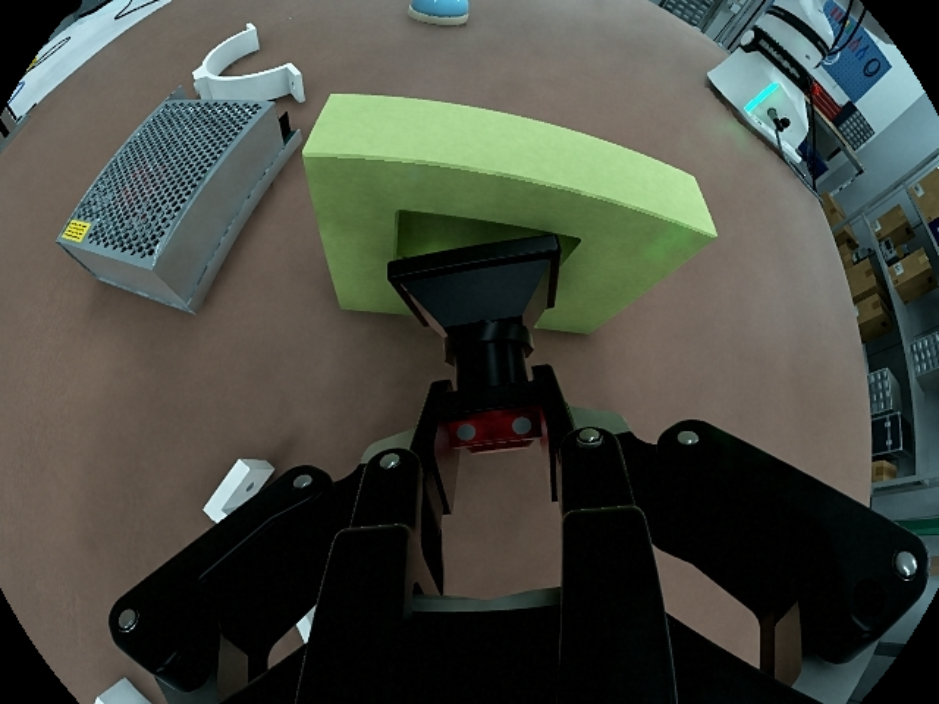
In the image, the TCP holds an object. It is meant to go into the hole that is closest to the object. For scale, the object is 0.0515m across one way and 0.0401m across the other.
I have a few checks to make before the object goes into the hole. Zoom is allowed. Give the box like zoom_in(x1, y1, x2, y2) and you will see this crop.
zoom_in(320, 170, 720, 570)
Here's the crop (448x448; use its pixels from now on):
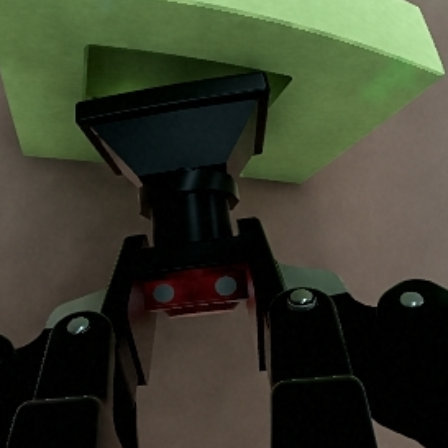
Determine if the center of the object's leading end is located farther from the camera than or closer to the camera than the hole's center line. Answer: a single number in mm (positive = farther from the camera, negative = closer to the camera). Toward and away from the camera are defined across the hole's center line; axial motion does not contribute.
3
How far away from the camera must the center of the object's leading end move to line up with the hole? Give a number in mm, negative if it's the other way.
-3
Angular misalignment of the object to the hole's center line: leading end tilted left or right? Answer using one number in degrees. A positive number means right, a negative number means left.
-7
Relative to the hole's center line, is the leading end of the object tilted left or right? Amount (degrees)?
left, 7°
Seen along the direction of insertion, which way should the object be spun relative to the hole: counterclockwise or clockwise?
It should be spun clockwise.
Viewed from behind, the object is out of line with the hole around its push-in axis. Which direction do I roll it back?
Clockwise
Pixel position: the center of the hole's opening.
(176, 103)
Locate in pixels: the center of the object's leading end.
(178, 119)
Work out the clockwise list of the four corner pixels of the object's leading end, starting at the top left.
(73, 100), (266, 68), (259, 137), (114, 159)
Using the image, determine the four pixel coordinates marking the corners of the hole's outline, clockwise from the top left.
(84, 43), (294, 77), (237, 145), (81, 128)
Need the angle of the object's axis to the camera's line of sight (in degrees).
60°
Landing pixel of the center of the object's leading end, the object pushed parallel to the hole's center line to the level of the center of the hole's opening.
(178, 108)
